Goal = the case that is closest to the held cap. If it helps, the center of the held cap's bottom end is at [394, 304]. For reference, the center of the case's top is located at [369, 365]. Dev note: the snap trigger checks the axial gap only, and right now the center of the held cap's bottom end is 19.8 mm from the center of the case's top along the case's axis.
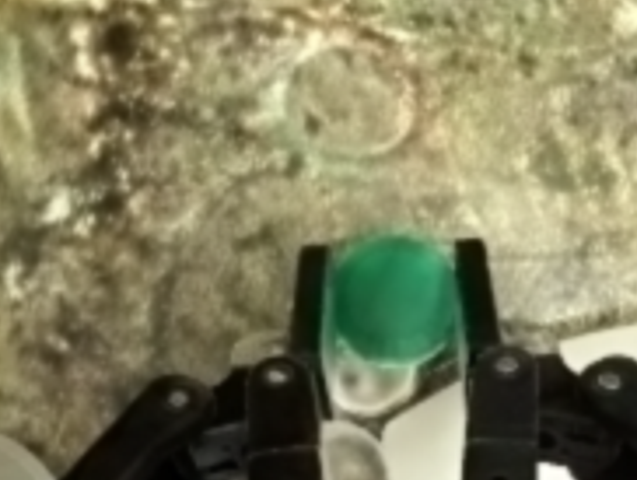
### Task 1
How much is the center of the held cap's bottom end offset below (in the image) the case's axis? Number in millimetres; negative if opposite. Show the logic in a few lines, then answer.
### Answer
Leading end at [394, 304], case at [369, 365]
Gap along the axis ≈ 19.8 mm
Pushed straight on, it lands at [393, 308]
Its miss has a component of 57.0 px up in the image
Scale that way ≈ 3.75 px/mm
Offset = 57.0 / 3.75 = 15.2 mm
=> -15.2

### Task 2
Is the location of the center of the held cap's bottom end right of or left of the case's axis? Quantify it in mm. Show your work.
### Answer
Leading end at [394, 304], case at [369, 365]
Gap along the axis ≈ 19.8 mm
Pushed straight on, it lands at [393, 308]
Its miss has a component of 24.0 px right
Scale that way ≈ 3.79 px/mm
Offset = 24.0 / 3.79 = 6.3 mm
=> Right, 6.3 mm

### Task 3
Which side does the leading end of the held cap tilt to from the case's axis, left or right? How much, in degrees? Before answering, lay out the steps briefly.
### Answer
Leading end at [394, 304]
10 mm back along its center line: [394, 295]
If it were straight, that would be at [394, 301]
The difference has a component of 0.4 px left
At about 4.36 px/mm, that's 0.4 / 4.36 = 0.1 mm
Its tail end leans asin(0.1 / 10) = 1° that way, so its leading end points right
=> Right, 1°
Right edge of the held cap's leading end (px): [460, 303]
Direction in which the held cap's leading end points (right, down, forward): [-0.01, 0.43, 0.90]
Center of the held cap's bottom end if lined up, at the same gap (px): [367, 366]
